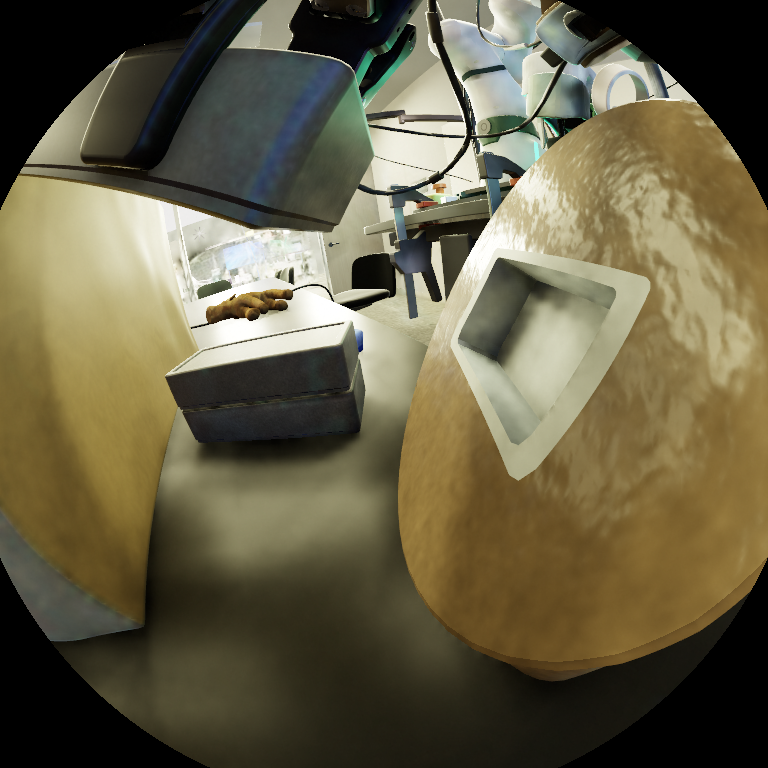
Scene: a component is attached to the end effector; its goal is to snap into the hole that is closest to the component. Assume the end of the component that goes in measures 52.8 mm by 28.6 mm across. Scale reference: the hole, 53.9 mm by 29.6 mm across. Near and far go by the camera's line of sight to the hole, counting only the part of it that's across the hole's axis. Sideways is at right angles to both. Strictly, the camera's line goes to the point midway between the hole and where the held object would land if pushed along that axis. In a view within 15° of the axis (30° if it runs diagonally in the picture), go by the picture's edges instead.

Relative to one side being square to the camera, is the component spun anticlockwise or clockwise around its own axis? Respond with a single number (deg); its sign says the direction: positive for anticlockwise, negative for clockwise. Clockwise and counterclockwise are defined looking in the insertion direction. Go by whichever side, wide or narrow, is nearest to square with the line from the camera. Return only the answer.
8
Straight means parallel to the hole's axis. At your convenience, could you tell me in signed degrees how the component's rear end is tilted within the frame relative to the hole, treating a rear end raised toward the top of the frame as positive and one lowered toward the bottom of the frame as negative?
+4°
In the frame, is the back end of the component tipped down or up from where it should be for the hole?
up
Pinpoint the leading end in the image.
[341, 175]
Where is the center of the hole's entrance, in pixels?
[508, 323]
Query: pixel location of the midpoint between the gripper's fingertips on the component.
[197, 194]
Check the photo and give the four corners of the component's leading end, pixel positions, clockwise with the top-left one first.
[356, 60], [377, 154], [336, 234], [265, 230]
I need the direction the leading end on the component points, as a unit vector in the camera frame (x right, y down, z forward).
[0.90, 0.40, 0.18]
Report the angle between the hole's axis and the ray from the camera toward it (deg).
64
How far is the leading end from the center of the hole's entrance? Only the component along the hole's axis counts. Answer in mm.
46 mm
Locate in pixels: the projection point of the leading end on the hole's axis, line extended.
[311, 239]
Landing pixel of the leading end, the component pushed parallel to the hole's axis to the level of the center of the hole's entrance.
[530, 262]
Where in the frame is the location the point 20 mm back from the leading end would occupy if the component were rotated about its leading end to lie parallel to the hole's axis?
[260, 156]
